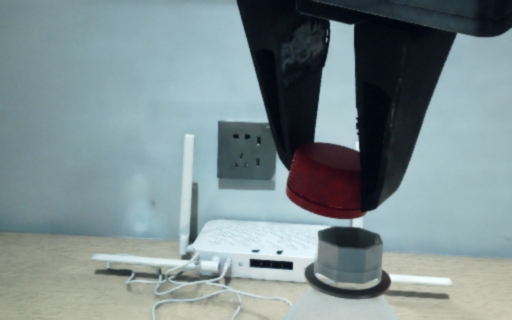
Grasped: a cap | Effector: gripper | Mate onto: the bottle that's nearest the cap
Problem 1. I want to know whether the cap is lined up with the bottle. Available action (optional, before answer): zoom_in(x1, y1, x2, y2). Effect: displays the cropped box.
zoom_in(170, 90, 400, 320)
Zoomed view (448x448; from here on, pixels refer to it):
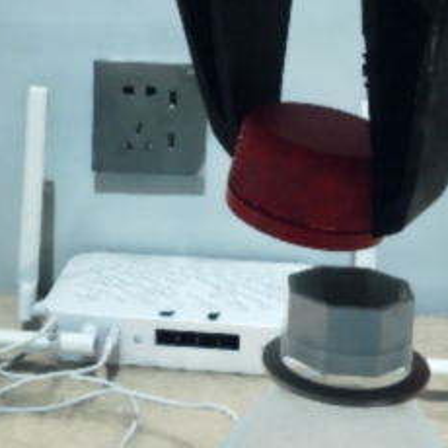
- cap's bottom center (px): (305, 211)
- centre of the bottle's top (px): (349, 286)
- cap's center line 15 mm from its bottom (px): (323, 137)
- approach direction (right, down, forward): [-0.02, 0.98, 0.20]
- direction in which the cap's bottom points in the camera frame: [-0.17, 0.92, 0.35]
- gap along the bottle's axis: 16.6 mm
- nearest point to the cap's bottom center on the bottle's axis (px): (355, 204)
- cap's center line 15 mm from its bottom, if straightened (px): (309, 132)

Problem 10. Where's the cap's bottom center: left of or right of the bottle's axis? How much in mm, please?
left, 9.3 mm

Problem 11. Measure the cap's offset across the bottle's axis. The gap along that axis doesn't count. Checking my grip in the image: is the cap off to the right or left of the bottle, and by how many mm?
Left, 9.3 mm

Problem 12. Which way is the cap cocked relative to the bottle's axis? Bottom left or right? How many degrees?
left, 10°

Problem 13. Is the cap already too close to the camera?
Yes

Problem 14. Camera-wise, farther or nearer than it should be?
Nearer

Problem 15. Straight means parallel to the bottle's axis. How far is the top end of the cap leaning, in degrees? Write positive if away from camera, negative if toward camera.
-8°

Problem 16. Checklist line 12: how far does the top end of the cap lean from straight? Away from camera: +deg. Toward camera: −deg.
-8°
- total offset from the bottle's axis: 11.9 mm
